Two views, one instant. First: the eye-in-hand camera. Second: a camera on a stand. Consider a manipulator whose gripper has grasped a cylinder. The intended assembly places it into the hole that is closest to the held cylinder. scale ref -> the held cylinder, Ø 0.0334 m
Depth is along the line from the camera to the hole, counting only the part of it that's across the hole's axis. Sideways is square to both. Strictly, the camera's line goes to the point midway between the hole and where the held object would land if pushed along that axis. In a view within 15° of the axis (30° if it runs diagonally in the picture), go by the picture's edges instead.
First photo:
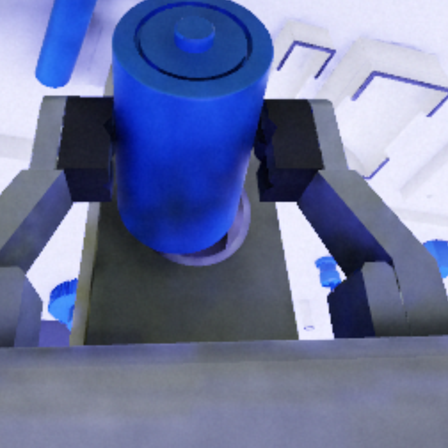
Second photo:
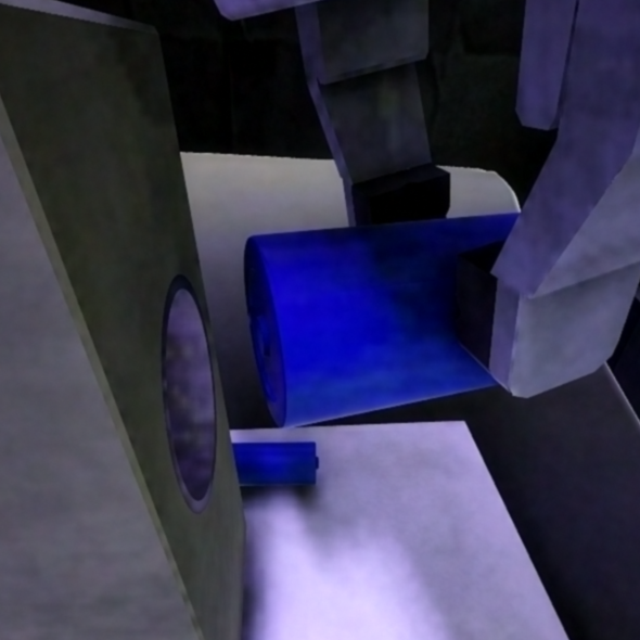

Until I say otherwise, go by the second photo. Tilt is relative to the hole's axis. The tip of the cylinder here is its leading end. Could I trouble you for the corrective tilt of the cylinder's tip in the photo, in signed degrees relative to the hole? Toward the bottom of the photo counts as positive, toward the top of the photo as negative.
-6°
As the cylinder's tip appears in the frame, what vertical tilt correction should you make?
Tip tilted up
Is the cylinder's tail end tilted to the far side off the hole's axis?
yes
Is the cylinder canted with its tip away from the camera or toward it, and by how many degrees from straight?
Tip toward the camera, 11°
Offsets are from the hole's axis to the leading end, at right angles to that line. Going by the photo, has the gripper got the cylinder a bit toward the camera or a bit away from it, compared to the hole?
A bit away from the camera, 1.9 mm.
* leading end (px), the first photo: (178, 196)
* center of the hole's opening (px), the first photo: (188, 198)
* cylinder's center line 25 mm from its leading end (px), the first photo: (183, 139)
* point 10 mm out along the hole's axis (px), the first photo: (198, 180)
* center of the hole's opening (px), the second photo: (195, 396)
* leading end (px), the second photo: (260, 338)
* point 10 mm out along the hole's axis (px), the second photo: (253, 393)
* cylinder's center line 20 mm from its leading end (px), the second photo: (364, 322)
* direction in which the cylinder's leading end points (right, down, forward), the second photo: [-0.95, 0.19, -0.25]
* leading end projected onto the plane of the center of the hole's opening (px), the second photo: (193, 341)
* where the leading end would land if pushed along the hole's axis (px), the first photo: (167, 217)
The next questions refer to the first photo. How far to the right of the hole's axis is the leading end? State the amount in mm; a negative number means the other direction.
-3.0
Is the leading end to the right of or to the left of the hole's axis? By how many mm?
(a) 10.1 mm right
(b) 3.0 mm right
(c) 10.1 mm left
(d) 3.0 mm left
d
